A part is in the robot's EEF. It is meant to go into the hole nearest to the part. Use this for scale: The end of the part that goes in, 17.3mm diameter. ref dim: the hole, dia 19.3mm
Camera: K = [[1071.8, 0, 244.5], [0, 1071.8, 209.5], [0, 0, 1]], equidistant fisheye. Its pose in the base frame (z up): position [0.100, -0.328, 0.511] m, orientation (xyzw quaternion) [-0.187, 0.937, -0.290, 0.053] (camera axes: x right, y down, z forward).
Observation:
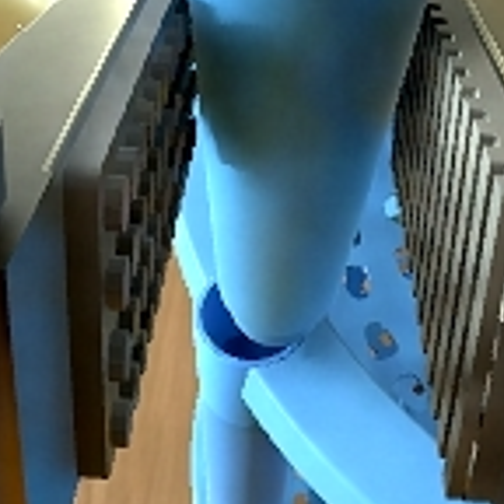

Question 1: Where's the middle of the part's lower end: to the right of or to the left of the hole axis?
Right
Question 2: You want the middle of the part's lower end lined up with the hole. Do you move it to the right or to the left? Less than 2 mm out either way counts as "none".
Left
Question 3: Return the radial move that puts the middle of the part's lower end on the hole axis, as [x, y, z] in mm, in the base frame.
[4.2, 1.7, 0.0]
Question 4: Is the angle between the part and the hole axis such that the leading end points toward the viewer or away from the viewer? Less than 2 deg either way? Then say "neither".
Away
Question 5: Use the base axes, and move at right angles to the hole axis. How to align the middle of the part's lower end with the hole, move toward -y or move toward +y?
+y
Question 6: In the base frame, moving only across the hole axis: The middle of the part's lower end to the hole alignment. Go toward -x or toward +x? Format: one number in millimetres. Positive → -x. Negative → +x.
-4
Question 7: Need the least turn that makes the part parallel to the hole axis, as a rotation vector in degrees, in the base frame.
[14, 5, 0]
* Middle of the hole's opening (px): [252, 314]
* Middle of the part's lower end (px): [276, 303]
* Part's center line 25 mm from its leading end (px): [280, 265]
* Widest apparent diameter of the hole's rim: 101 px
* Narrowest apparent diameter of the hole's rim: 88 px
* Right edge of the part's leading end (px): [321, 305]
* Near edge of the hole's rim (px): [249, 359]
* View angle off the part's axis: 15 deg
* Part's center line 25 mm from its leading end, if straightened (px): [281, 230]
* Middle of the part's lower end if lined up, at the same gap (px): [252, 302]
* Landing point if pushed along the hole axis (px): [275, 314]
